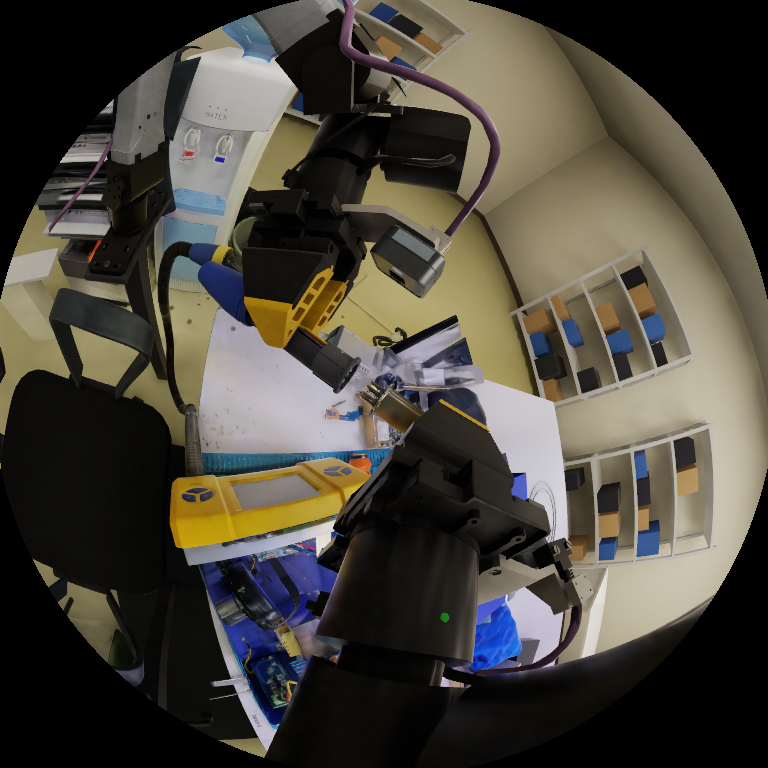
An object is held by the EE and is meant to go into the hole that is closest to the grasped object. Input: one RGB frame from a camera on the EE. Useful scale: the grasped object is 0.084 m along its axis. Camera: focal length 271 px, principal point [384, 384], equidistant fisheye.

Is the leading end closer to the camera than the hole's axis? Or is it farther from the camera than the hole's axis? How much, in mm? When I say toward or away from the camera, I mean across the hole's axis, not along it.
Unclear from this view: probably between 3.0 mm closer and 17.0 mm farther. A closer look or another angle would help.
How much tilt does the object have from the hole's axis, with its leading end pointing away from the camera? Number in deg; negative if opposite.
6
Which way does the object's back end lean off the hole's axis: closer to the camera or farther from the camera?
closer
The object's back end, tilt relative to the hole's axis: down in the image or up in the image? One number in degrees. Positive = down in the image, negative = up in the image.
1
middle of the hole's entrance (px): [348, 376]
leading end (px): [366, 388]
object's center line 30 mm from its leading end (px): [401, 414]
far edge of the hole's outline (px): [350, 377]
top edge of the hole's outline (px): [358, 364]
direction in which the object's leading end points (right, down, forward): [-0.80, -0.58, 0.13]
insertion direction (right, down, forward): [-0.81, -0.58, 0.03]
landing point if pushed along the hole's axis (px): [349, 376]
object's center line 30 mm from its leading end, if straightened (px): [401, 413]
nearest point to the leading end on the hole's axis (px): [366, 389]
